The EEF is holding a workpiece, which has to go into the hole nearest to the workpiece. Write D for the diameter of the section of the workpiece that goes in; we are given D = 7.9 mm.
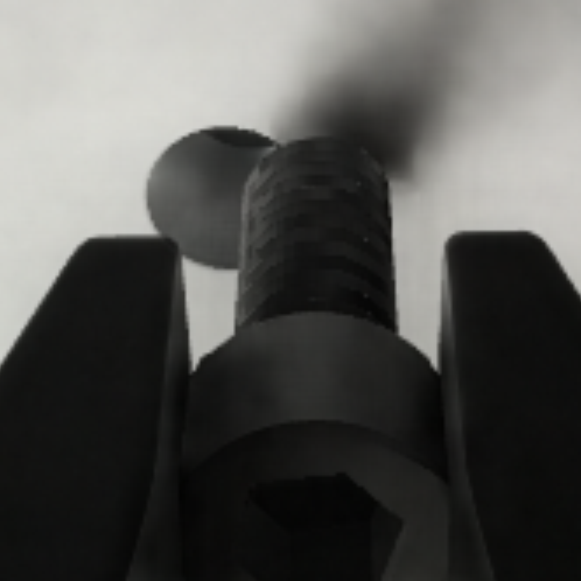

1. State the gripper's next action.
Tilt the workpiece's back end 3° left, pivoting on its leading end. Move the workpiece 4.7 mm left and 2.6 mm to the far side. Then push it straight in.
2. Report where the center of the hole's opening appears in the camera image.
(229, 200)
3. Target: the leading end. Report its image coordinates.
(316, 195)
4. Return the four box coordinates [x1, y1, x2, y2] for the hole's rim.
[148, 129, 309, 269]
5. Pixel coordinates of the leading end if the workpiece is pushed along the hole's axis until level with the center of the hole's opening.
(319, 173)
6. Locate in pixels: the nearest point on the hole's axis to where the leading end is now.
(224, 223)
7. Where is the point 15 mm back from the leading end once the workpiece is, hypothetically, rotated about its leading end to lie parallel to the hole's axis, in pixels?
(299, 357)
